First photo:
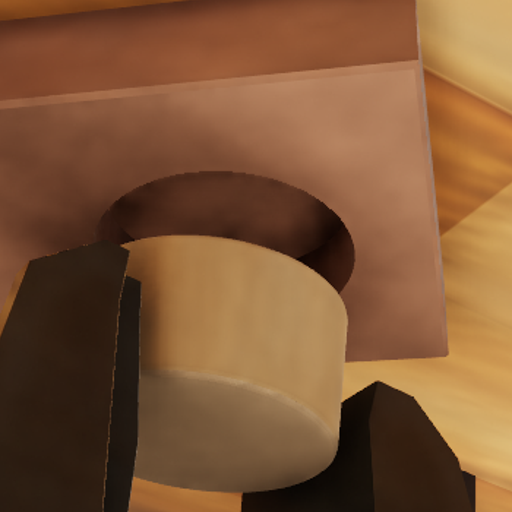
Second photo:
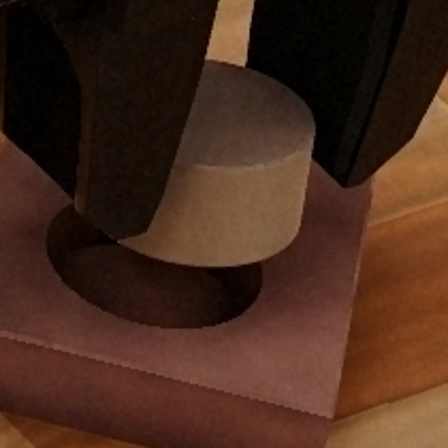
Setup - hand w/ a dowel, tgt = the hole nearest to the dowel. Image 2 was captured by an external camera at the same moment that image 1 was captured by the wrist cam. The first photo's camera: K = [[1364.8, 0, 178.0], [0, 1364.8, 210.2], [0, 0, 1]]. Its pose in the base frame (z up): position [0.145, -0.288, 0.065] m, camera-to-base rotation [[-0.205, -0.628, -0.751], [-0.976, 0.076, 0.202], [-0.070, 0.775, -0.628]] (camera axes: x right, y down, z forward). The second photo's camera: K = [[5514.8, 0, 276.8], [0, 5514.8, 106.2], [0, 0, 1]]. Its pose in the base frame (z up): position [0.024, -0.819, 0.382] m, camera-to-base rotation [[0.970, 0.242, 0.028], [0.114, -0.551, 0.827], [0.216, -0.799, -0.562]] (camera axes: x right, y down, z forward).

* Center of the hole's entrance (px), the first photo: [222, 256]
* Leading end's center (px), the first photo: [212, 305]
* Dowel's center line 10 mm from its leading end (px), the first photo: [199, 395]
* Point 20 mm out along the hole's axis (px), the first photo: [212, 422]
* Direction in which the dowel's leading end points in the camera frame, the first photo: [0.13, -0.83, 0.54]
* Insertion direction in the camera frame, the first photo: [0.07, -0.77, 0.63]
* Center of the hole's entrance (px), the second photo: [154, 258]
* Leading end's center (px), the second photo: [191, 211]
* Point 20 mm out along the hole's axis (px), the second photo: [187, 131]
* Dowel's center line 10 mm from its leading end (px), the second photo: [202, 142]
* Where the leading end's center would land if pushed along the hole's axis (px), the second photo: [177, 264]
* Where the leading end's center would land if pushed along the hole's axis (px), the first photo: [216, 239]

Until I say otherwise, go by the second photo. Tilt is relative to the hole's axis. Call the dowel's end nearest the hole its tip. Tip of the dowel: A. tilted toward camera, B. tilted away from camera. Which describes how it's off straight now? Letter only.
A

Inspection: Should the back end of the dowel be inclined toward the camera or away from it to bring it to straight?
The back end should be inclined 5° toward the camera.

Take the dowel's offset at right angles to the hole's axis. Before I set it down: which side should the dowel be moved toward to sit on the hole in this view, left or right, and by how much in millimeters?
Left, 3 millimeters

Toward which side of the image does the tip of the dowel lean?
Right

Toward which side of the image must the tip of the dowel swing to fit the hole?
Left

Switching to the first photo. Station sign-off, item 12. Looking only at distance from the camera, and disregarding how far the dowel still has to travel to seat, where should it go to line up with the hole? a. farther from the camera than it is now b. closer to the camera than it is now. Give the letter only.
a

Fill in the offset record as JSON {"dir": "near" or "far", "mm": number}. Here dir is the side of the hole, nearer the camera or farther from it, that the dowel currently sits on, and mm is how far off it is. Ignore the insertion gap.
{"dir": "near", "mm": 3}
